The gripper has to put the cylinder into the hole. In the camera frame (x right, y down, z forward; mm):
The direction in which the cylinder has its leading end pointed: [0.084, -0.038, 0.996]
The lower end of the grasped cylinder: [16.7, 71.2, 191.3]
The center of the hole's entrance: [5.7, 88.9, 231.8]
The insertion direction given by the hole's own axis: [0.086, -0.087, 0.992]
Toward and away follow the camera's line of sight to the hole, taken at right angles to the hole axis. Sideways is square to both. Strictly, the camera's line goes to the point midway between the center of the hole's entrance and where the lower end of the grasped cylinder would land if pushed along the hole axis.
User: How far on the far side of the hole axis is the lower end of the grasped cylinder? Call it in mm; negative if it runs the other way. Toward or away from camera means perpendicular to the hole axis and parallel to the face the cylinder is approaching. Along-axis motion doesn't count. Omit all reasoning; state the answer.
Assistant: -22.0
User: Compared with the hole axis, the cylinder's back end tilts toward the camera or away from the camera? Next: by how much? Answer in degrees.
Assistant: 3° toward
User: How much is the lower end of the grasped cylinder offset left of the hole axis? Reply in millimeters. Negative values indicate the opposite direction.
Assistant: -12.9
